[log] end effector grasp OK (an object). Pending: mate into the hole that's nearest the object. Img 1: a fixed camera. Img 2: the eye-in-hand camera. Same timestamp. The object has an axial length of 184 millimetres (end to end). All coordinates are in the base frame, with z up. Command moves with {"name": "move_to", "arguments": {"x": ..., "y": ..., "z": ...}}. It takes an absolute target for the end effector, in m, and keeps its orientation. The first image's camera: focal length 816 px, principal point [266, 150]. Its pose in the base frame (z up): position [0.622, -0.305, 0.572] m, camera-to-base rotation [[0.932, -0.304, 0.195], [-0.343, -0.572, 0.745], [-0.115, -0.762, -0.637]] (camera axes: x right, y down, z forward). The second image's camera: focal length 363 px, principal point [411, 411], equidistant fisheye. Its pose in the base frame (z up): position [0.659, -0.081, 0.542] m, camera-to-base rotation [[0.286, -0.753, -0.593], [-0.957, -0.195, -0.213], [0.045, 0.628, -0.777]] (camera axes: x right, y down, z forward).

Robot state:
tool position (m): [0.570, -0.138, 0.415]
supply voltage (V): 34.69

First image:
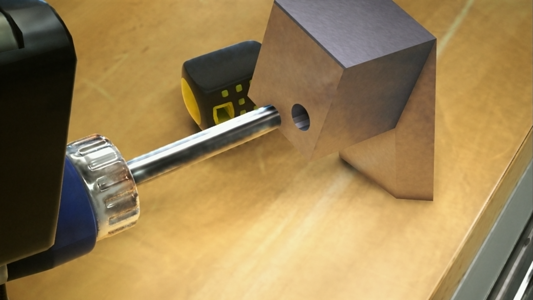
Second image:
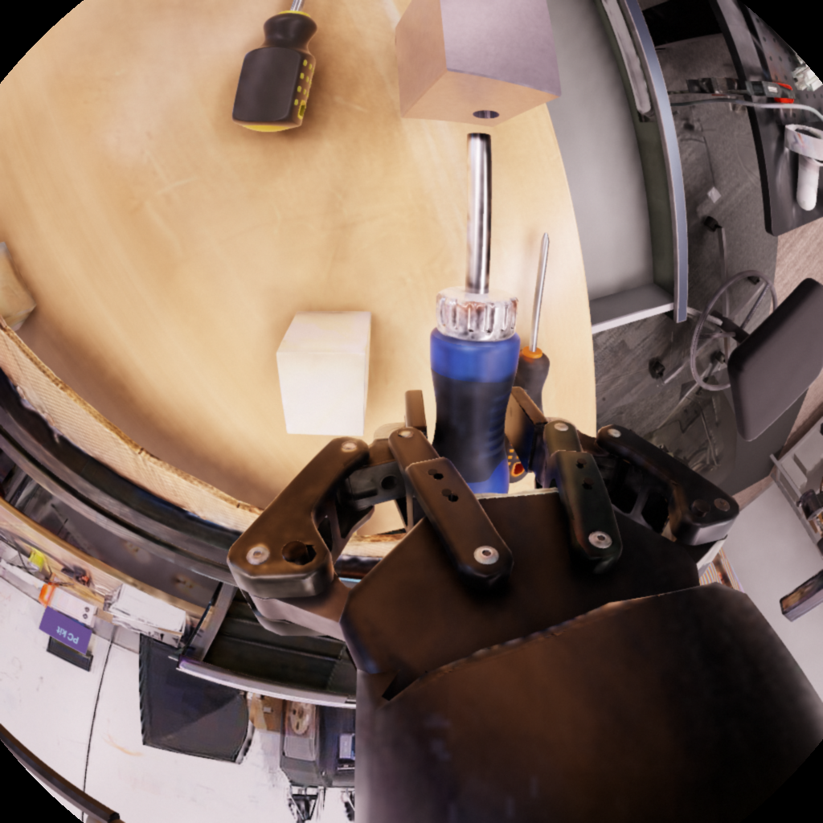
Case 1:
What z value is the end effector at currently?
0.415 m
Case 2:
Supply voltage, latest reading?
34.69 V
